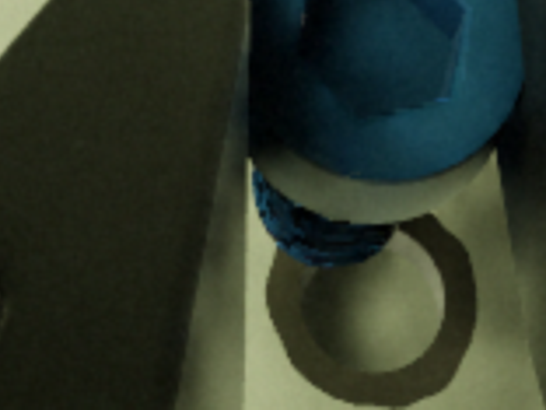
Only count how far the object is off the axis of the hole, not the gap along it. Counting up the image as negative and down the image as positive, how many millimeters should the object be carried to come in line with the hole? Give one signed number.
+3 mm
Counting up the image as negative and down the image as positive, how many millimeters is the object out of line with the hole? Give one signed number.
-3 mm
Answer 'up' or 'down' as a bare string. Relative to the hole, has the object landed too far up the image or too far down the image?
up
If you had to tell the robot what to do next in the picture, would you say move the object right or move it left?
I'd say move it right.
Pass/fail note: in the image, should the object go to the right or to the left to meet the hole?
To the right
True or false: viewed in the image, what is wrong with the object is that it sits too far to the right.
False
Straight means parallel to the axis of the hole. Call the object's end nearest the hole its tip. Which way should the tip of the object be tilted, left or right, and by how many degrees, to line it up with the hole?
Right, 5 degrees
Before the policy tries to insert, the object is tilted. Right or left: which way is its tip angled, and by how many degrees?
Left, 5 degrees
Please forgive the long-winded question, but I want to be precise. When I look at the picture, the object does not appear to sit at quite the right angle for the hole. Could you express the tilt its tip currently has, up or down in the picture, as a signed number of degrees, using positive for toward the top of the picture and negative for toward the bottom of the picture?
-4°
